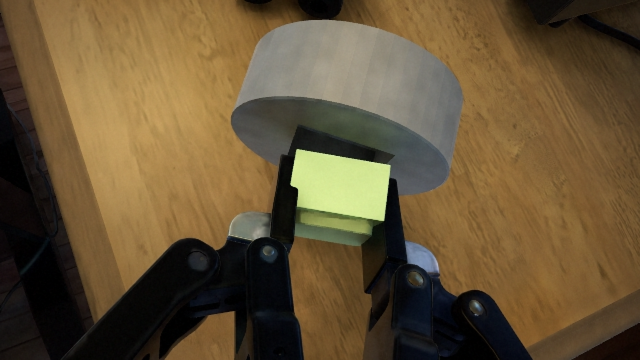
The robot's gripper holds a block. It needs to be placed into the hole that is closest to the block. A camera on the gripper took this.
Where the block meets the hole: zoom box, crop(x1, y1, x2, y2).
crop(230, 40, 480, 290)
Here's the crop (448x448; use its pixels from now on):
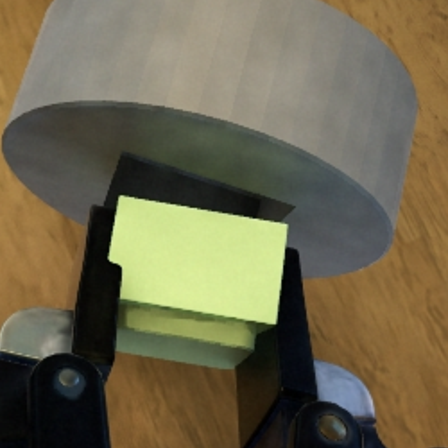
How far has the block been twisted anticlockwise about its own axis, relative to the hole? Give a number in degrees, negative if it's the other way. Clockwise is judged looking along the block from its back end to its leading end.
+5.4
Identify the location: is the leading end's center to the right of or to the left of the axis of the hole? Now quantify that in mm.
Right, 2.1 mm
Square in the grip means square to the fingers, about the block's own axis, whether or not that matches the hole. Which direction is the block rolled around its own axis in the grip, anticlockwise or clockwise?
Anticlockwise
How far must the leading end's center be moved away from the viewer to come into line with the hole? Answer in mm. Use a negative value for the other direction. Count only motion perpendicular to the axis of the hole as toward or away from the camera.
+13.8
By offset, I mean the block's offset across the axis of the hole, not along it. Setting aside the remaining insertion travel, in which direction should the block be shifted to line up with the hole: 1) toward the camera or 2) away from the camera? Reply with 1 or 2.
2
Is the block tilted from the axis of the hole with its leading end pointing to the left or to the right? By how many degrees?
Left, 6.3°
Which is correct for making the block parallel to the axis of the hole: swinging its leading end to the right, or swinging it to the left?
Right
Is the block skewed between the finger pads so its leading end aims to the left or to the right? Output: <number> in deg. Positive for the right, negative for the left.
+0.2
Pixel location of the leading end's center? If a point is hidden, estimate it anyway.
(194, 234)
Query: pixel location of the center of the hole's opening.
(191, 207)
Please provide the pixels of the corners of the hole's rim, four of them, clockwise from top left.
(122, 150), (296, 206), (247, 253), (102, 207)
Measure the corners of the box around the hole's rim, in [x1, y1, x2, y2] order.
[102, 150, 296, 253]
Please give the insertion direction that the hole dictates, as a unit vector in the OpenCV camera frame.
[0.26, -0.92, 0.30]
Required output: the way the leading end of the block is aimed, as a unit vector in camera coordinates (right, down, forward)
[0.15, -0.95, 0.28]
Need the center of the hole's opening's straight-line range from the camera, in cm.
19.1 cm
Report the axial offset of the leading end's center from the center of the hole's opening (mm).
10.8 mm
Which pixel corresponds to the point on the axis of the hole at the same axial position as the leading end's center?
(179, 251)
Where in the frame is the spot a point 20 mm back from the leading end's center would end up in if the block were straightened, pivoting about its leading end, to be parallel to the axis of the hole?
(169, 328)
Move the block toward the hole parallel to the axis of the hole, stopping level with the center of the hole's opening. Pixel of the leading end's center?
(207, 186)
